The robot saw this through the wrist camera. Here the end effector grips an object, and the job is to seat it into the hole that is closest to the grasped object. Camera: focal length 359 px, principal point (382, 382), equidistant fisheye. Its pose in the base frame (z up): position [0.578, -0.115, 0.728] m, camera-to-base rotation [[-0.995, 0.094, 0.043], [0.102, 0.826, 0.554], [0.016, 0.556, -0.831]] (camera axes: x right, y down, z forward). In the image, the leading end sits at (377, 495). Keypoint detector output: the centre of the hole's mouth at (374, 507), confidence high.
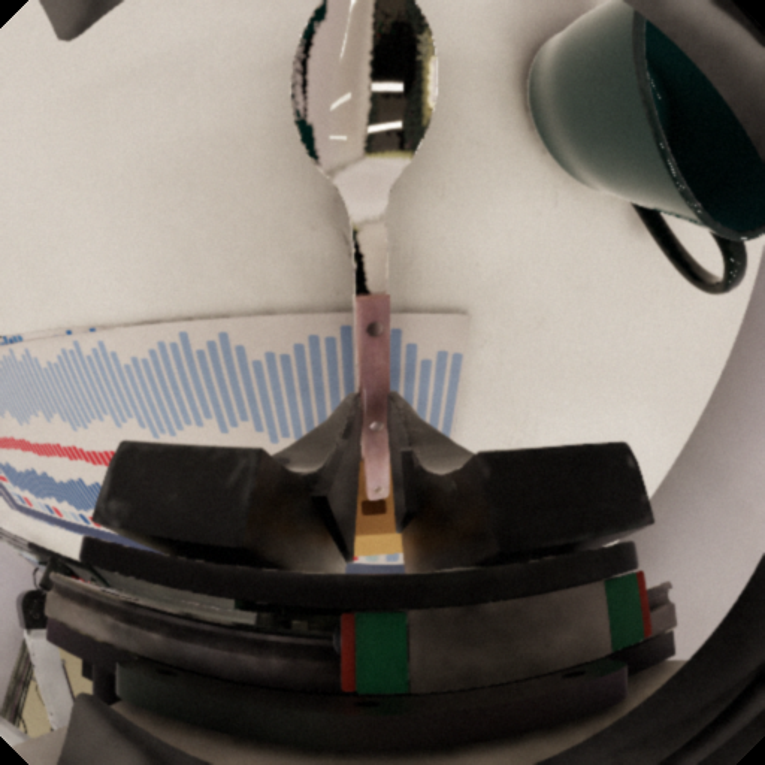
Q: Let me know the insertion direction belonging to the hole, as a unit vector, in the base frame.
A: [0.10, 0.99, 0.00]

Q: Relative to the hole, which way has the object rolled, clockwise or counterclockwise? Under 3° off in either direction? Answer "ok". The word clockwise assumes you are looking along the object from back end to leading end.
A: counterclockwise

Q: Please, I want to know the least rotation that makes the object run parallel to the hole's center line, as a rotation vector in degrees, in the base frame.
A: [4, 0, -1]

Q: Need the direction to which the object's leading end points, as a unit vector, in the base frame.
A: [0.09, 0.99, -0.07]

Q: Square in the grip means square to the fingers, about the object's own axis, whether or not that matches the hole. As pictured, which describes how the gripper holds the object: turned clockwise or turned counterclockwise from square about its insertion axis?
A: It's held turned counterclockwise from square.

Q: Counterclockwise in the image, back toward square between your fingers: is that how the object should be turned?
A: No

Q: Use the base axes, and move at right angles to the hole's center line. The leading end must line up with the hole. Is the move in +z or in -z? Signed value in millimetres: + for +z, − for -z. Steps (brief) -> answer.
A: Move right ≈ -1.9 mm, along [-0.99, 0.10, -0.01]
Move away from the camera ≈ -0.3 mm, along [0.01, 0.00, -1.00]
z: -1.9 × -0.01 + -0.3 × -1.0 = 0.3 mm
So: 0.3

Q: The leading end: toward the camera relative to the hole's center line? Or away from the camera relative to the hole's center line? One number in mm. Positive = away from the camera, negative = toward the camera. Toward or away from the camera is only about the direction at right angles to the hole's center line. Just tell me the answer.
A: 0.3

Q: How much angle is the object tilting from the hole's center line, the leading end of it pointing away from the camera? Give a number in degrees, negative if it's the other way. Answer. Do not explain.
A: 4

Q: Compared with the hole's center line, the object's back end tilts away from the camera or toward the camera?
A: toward

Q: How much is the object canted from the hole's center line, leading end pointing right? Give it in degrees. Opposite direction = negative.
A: 1
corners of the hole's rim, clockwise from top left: (360, 500), (385, 499), (387, 513), (362, 515)
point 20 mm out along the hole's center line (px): (373, 484)
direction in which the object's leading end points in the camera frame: [0.01, 0.79, 0.61]
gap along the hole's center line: 10.4 mm
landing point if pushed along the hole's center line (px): (377, 507)
